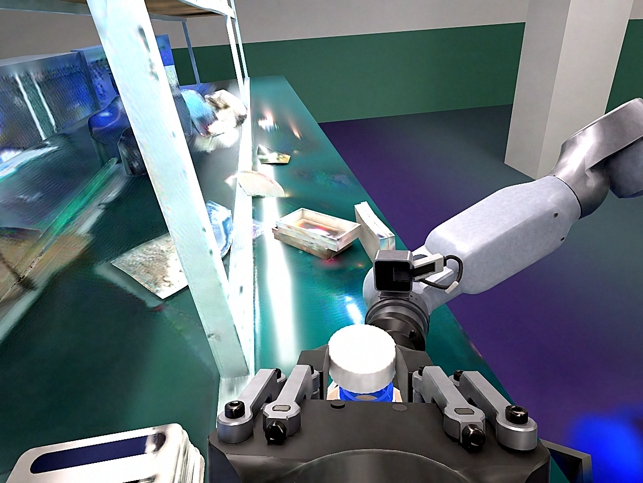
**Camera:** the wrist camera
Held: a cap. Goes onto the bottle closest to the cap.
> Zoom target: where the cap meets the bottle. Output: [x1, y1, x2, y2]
[280, 310, 440, 470]
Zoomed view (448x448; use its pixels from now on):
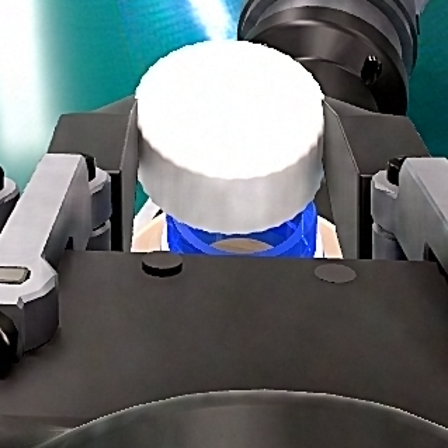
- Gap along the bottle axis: 21.2 mm
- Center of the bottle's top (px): [241, 203]
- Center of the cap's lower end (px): [228, 159]
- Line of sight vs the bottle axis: 43°

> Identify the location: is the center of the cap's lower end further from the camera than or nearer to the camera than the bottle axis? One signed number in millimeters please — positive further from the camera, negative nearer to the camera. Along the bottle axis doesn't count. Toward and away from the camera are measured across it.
-8.6

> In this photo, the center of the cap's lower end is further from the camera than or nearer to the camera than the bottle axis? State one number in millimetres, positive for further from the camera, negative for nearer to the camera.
-8.6
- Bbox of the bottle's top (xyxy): [169, 150, 313, 261]
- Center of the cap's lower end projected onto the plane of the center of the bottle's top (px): [230, 235]

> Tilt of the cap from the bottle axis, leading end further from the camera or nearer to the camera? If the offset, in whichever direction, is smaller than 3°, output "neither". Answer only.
neither

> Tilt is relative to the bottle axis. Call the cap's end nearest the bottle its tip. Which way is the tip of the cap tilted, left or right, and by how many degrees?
Left, 2 degrees
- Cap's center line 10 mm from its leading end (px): [229, 121]
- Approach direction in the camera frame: [0.06, 0.88, 0.47]
